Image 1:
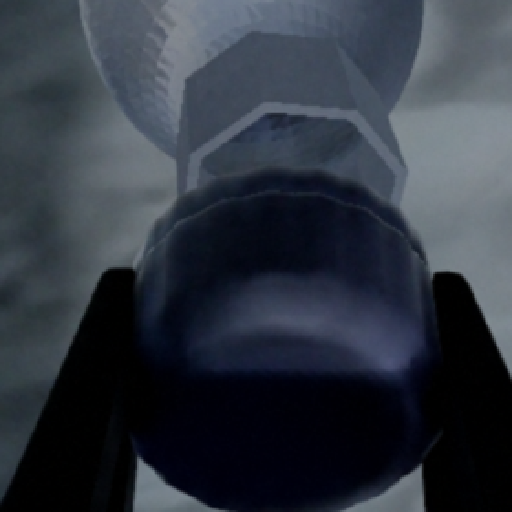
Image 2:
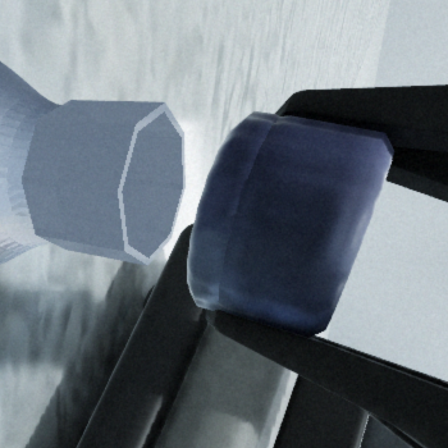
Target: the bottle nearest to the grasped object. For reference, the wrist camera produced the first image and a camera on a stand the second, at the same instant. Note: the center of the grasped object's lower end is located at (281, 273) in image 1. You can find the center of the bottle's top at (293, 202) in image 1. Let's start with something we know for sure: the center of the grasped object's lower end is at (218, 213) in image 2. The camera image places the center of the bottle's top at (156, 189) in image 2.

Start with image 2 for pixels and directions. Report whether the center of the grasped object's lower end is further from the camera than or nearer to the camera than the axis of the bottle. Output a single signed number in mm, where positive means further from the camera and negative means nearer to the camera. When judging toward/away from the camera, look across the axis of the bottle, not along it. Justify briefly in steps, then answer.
Image 2: leading end at (218, 213), bottle at (156, 189)
Image 1: leading end at (281, 273), bottle at (293, 202)
Let g be the gap along the axis, d the offset away from image 2's camera, and s the offset downward in image 2
s ≈ 3.0 mm
In image 2 it looks 12.0 mm out along the axis: 0.91 g + 0.42 d - 0.01 s = 12.0
In image 1 it looks 7.9 mm out along the axis: 0.54 g + 0.84 d - 0.02 s = 7.9
Solving: g = 12.6 mm, d = 1.4 mm
Answer: 1.4

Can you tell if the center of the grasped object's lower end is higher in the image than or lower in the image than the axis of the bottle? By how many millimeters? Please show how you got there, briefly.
Leading end at (218, 213), bottle at (156, 189)
Gap along the axis ≈ 12.5 mm
Pushed straight on, it lands at (157, 205)
Its miss has a component of 16.3 px toward the bottom of the picture
Scale that way ≈ 5.45 px/mm
Offset = 16.3 / 5.45 = 3.0 mm
Answer: lower, 3.0 mm

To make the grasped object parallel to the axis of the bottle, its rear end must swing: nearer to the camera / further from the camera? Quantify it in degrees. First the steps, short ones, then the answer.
Leading end at (218, 213)
20 mm back along its center line: (332, 240)
If it were straight, that would be at (335, 228)
The difference has a component of 1.1 px further from the camera
At about 0.67 px/mm, that's 1.1 / 0.67 = 1.6 mm
Its rear end leans asin(1.6 / 20) = 5° that way, so its leading end points nearer to the camera
Answer: nearer, 5°

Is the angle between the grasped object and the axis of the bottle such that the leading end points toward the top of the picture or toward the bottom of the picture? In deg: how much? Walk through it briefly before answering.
Leading end at (218, 213)
20 mm back along its center line: (332, 240)
If it were straight, that would be at (335, 228)
The difference has a component of 12.0 px toward the bottom of the picture
At about 6.31 px/mm, that's 12.0 / 6.31 = 1.9 mm
Its rear end leans asin(1.9 / 20) = 5° that way, so its leading end points toward the top of the picture
Answer: up, 5°
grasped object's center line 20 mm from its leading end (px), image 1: (284, 397)
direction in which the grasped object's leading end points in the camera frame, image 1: [-0.02, -0.58, 0.81]
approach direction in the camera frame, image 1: [-0.10, -0.50, 0.86]
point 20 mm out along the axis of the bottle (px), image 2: (260, 200)
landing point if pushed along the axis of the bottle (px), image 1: (272, 216)
